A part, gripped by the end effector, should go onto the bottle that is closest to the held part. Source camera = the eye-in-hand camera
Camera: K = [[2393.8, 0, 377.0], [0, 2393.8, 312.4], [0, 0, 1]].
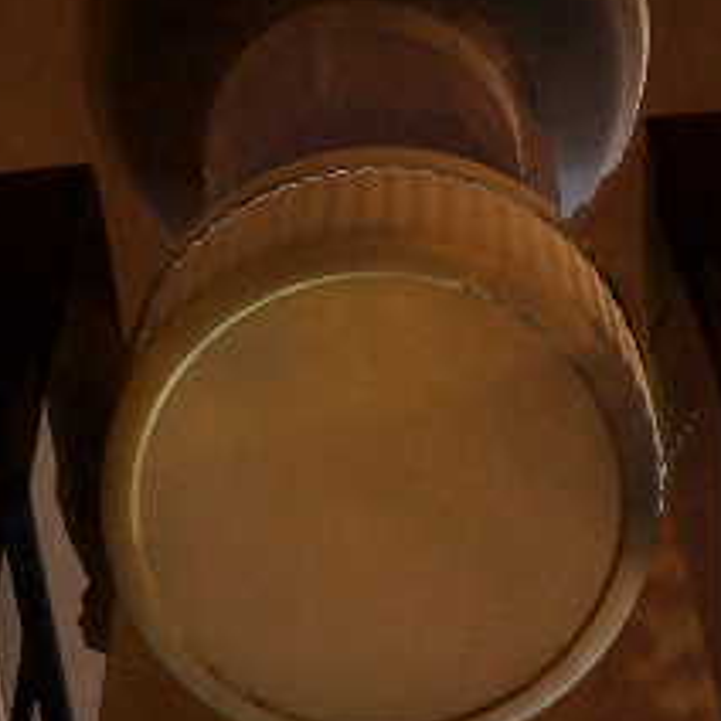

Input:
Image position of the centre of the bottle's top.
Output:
(379, 259)
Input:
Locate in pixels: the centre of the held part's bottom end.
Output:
(382, 399)
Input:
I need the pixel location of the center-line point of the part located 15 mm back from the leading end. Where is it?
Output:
(383, 487)
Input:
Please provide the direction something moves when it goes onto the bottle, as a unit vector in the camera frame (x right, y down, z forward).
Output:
[-0.01, -0.37, 0.93]
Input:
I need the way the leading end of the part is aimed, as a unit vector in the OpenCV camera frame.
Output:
[0.00, -0.30, 0.95]
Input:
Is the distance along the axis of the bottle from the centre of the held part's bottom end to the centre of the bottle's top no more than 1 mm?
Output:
No
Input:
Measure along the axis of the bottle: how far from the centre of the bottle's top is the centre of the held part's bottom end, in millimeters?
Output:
25.4 mm
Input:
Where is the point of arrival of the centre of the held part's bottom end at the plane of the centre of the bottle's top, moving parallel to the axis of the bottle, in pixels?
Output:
(378, 259)
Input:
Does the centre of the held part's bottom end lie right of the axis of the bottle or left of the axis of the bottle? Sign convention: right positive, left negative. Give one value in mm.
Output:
-0.1
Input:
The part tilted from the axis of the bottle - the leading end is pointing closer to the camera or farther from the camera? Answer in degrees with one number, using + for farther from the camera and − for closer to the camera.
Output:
+4.2
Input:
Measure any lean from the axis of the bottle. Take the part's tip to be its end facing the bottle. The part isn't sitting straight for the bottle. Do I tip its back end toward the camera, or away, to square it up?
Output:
Away
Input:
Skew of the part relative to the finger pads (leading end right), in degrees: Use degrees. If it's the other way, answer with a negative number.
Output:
+0.2
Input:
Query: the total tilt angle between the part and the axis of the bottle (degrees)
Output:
4.2
